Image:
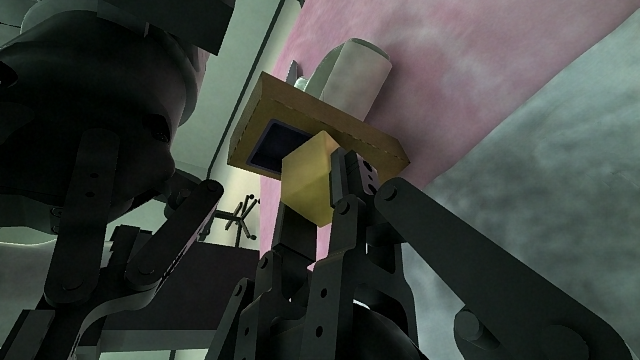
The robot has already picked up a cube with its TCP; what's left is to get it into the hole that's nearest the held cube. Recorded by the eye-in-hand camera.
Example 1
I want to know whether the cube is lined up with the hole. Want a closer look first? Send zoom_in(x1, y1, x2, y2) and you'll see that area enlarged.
zoom_in(180, 60, 400, 280)
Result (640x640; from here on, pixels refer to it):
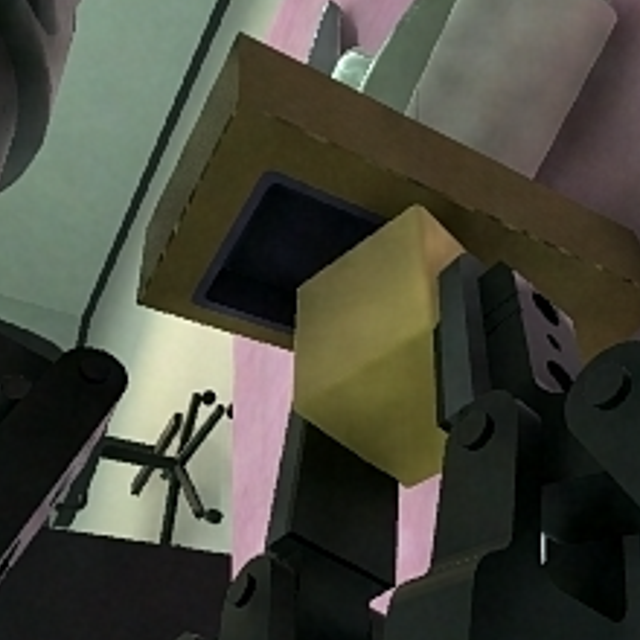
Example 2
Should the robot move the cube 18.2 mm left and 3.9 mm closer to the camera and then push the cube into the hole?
Not yet. Swing the cube's tail end 5 deg right and 4 deg farther from the camera, pivoting on its leading end. Turn it 18 deg counterclockwise, as seen from its tail end. Then make that move, and guide it straight in.
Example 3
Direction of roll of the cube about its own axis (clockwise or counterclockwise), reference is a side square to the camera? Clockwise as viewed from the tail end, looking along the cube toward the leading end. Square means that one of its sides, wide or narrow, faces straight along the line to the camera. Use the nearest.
Counterclockwise
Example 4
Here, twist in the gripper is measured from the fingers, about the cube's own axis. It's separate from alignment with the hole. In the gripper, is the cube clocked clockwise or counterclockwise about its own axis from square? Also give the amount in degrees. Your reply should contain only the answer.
Clockwise, 7 deg
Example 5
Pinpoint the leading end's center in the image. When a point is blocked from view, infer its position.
(407,293)
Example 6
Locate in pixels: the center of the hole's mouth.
(312,271)
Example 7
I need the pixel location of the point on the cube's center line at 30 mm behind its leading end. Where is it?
(415,403)
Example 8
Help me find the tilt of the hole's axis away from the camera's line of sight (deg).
41 deg
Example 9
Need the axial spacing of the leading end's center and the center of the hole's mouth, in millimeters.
6.2 mm
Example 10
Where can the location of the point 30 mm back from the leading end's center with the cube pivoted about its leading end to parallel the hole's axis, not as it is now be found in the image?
(431,409)
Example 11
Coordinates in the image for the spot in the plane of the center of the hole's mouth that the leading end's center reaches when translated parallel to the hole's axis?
(402,272)
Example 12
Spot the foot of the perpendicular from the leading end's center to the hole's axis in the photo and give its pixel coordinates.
(314,292)
